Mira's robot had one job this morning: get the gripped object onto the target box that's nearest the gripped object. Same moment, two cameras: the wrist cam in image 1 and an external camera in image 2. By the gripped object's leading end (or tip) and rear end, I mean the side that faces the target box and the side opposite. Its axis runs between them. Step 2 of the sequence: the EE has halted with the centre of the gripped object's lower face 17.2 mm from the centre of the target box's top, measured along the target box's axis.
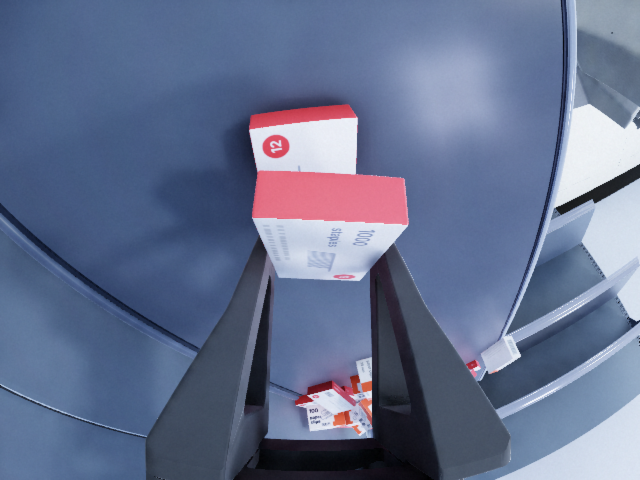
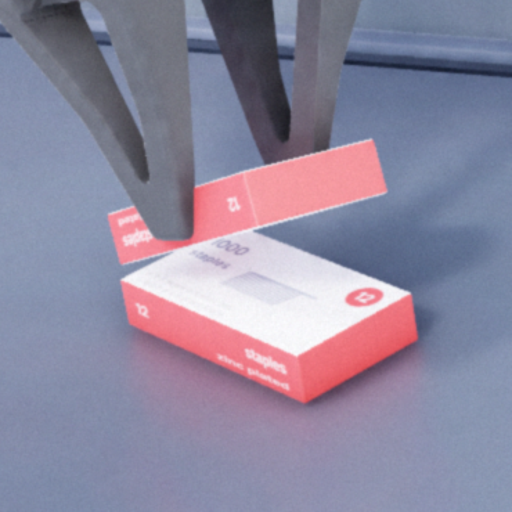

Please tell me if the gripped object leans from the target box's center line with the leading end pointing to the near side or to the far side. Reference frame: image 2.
near side
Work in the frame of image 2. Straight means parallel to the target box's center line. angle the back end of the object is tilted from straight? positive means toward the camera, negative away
-26°
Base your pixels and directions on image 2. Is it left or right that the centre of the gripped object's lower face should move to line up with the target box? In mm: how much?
right, 0.6 mm
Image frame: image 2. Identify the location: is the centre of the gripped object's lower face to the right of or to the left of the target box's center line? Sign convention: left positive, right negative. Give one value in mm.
0.6
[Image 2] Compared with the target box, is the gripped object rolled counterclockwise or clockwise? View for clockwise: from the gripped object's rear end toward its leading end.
clockwise
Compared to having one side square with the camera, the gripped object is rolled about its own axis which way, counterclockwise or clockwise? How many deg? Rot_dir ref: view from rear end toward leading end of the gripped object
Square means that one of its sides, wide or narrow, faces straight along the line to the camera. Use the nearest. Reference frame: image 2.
counterclockwise, 31 deg
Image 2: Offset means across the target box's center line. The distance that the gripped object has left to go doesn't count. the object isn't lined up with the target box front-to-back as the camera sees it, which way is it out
forward, toward the camera
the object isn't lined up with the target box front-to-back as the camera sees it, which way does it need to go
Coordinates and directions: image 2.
back, away from the camera
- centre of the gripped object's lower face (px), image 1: (324, 223)
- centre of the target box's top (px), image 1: (310, 201)
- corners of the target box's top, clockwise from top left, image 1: (247, 128), (358, 116), (353, 251), (276, 262)
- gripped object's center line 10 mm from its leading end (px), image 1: (323, 251)
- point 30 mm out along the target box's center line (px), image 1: (321, 259)
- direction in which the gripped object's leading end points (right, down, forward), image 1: [0.03, -0.95, 0.32]
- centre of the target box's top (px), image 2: (262, 285)
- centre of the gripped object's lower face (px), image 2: (250, 230)
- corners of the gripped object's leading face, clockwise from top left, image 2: (120, 265), (257, 227), (388, 192), (243, 232)
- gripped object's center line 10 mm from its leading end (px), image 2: (239, 189)
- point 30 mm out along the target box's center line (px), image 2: (243, 173)
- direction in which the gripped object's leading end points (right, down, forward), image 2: [0.26, 0.97, -0.01]
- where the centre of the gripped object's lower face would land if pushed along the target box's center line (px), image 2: (261, 293)
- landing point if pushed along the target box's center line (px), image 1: (317, 193)
